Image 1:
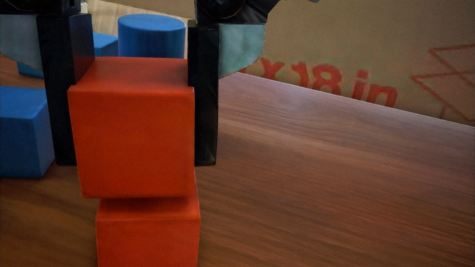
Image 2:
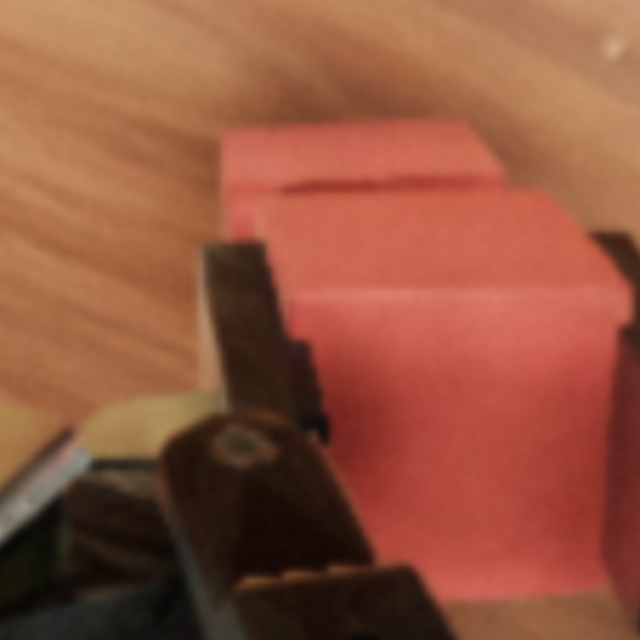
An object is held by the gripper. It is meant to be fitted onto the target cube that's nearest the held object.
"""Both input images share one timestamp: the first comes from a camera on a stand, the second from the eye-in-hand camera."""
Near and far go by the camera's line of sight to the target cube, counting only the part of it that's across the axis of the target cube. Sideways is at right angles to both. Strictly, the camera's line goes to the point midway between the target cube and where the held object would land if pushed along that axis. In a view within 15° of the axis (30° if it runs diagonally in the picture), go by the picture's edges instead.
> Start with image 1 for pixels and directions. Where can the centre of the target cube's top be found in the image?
[150, 186]

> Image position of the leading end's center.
[144, 169]

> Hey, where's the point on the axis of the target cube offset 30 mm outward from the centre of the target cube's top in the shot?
[152, 98]

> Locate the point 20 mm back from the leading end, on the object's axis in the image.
[140, 108]

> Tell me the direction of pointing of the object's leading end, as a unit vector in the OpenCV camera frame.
[-0.06, 0.89, 0.45]

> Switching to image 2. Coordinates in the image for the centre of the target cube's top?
[372, 317]

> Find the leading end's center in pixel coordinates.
[397, 329]

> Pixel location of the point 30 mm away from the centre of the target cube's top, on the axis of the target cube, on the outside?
[405, 415]

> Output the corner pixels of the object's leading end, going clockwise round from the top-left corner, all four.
[253, 192], [546, 186], [530, 455], [250, 465]

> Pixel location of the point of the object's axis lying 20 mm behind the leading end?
[435, 403]

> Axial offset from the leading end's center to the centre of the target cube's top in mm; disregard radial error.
7 mm

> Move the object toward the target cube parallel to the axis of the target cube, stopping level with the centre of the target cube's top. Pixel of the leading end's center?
[390, 309]

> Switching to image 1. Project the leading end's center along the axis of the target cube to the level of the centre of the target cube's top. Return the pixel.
[144, 188]

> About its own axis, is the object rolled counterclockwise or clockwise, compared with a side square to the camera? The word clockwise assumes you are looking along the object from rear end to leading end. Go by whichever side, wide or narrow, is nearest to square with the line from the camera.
Clockwise

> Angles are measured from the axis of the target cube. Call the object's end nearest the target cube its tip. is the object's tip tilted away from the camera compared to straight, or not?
no

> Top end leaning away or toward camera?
away

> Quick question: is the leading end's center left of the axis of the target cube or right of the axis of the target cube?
Left

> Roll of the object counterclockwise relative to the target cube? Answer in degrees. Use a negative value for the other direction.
-3

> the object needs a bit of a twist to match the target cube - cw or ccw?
ccw

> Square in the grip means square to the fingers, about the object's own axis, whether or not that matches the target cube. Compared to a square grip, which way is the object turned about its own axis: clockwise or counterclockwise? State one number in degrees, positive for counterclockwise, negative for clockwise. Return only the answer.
0

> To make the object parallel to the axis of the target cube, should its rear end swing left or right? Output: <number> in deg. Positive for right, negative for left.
3

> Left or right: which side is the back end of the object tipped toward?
Left
